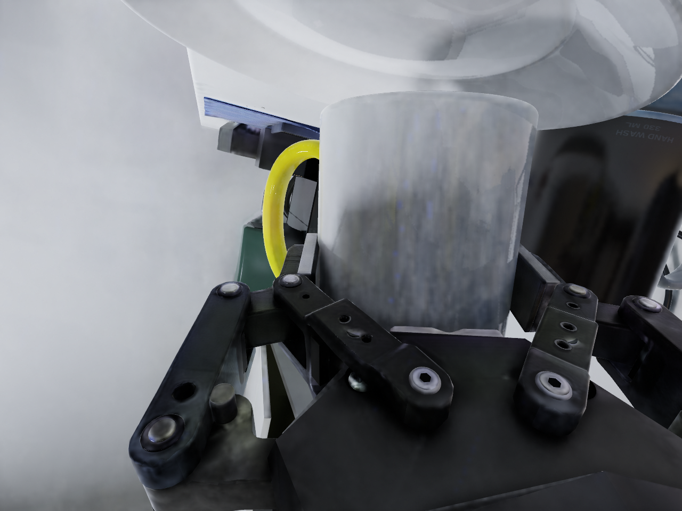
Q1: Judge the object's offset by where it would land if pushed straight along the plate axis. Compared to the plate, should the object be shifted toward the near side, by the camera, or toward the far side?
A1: Toward the far side, 3.7 mm.
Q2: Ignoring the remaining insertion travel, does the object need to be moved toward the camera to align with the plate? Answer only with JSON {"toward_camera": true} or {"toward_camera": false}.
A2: {"toward_camera": false}
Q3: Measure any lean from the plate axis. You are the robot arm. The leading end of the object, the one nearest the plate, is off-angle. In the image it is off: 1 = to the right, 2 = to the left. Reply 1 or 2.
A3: 2
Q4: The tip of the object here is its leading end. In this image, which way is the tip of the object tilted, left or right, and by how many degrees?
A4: Left, 10.2 degrees
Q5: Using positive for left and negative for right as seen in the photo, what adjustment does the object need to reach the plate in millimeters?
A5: +23.2 mm
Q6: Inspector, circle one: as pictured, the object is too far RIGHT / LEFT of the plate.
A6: Right
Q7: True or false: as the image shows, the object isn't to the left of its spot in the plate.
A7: True
